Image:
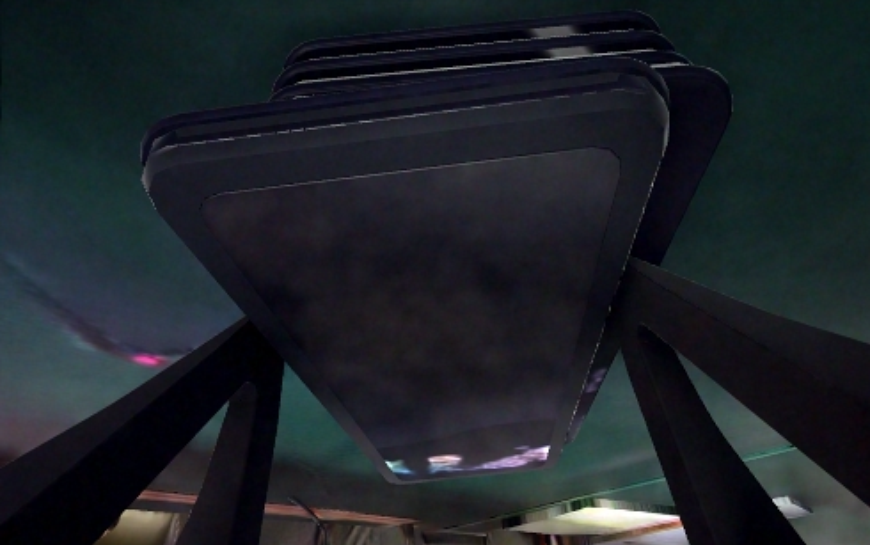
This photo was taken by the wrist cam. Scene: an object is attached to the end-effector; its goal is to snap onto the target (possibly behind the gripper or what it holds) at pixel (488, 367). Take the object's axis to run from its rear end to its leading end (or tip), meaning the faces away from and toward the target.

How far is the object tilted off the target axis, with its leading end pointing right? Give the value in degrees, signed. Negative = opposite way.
-1
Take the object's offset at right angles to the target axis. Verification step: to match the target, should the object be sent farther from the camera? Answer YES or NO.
YES
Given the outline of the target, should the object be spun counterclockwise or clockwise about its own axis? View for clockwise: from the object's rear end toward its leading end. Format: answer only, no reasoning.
clockwise
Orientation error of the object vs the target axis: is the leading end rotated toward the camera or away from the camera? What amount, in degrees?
0°
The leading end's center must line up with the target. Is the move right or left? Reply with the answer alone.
right
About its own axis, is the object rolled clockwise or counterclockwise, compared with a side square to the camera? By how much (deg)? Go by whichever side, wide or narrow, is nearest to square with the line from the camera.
counterclockwise, 3°
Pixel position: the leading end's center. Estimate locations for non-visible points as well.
(453, 373)
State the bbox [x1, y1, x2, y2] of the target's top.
[218, 62, 765, 459]
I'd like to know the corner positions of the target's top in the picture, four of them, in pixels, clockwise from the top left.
(218, 111), (765, 62), (573, 447), (405, 459)
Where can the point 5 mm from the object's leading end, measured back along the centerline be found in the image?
(454, 389)
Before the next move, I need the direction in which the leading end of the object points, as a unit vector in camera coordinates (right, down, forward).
[-0.07, -0.77, 0.63]
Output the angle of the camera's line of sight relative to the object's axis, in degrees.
63°
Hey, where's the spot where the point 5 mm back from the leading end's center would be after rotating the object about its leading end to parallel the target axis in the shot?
(454, 389)
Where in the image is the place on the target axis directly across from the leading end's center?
(489, 376)
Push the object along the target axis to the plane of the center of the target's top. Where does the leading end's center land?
(452, 365)
